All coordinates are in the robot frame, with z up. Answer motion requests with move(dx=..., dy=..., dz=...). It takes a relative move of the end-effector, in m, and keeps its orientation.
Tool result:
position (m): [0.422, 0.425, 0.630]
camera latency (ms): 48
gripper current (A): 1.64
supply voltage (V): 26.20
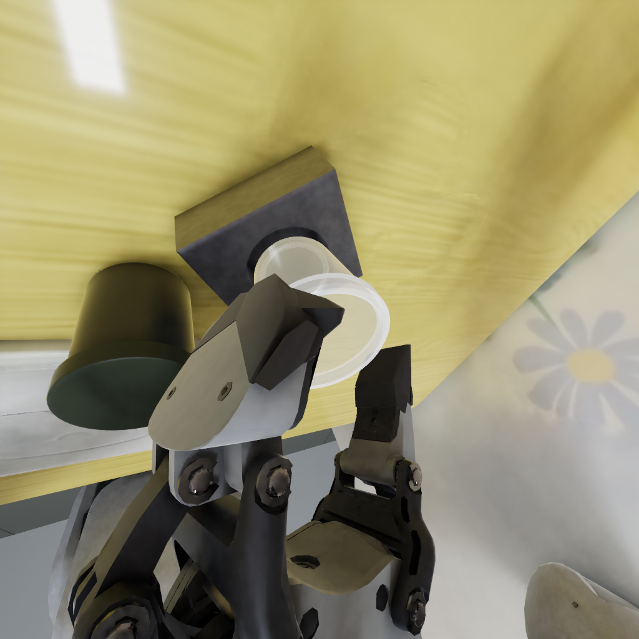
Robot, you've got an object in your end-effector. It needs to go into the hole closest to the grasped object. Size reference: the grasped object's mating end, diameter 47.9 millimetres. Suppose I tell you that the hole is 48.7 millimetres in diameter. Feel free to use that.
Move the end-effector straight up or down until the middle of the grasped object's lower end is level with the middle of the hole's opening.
move(dx=0.000, dy=0.000, dz=-0.007)

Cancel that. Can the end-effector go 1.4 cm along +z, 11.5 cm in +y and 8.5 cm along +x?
move(dx=0.085, dy=0.115, dz=0.014)
